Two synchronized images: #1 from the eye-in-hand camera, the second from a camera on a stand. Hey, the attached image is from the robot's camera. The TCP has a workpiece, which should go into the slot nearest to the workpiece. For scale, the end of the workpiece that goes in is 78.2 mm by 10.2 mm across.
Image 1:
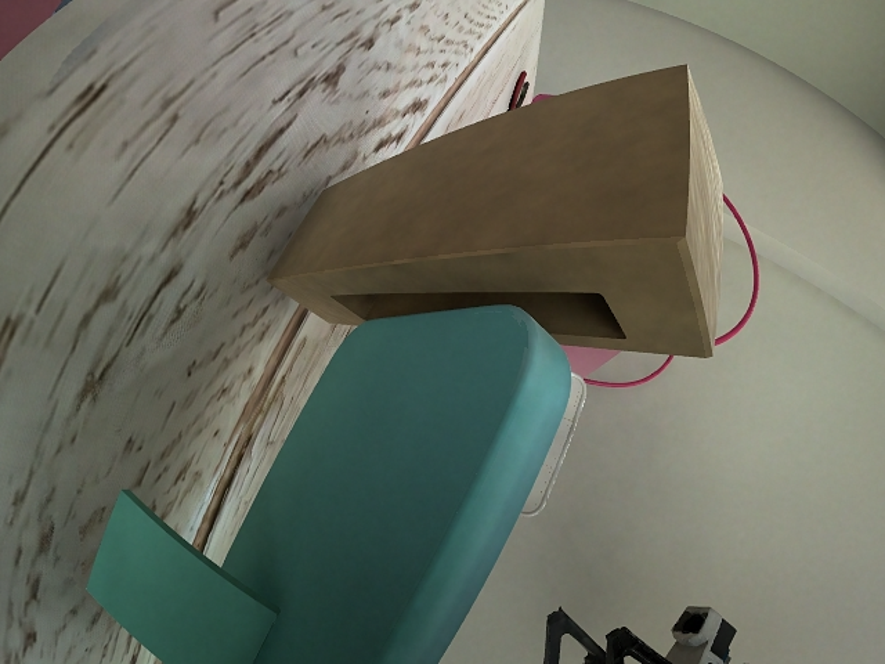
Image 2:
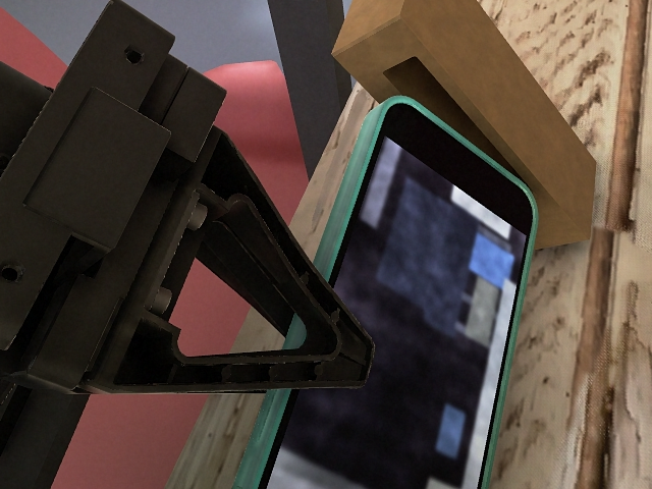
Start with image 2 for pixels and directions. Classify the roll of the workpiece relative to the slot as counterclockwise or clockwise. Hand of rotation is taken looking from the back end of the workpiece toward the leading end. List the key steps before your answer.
Across its leading end, its midline runs from x=397, y=98 to x=521, y=191
Matched to the slot, that would run from x=409, y=91 to x=508, y=195
So it's rolled about 11° counterclockwise
=> counterclockwise

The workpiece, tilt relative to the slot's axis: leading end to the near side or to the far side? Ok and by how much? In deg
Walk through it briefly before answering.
Leading end at x=462, y=147
50 mm back along its center line: x=430, y=266
If it were straight, that would be at x=436, y=263
The difference has a component of 4.6 px to the far side
At about 1.49 px/mm, that's 4.6 / 1.49 = 3.1 mm
Its back end leans asin(3.1 / 50) = 4° that way, so its leading end points to the near side
=> 4° to the near side

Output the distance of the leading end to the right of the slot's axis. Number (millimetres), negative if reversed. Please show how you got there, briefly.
Leading end at x=462, y=147, slot at x=466, y=140
Gap along the axis ≈ 3.9 mm
Pushed straight in, it lands at x=464, y=139
Its miss has a component of 2.1 px left
Scale that way ≈ 2.76 px/mm
Offset = 2.1 / 2.76 = 0.8 mm
=> -0.8
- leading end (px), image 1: x=433, y=325
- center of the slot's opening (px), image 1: x=438, y=310
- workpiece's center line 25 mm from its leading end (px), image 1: x=378, y=426
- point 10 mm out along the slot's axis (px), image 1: x=420, y=350
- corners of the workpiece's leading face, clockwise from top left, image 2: x=388, y=104, x=406, y=91, x=531, y=187, x=511, y=194
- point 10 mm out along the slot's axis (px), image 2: x=461, y=161
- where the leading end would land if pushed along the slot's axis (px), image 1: x=440, y=310
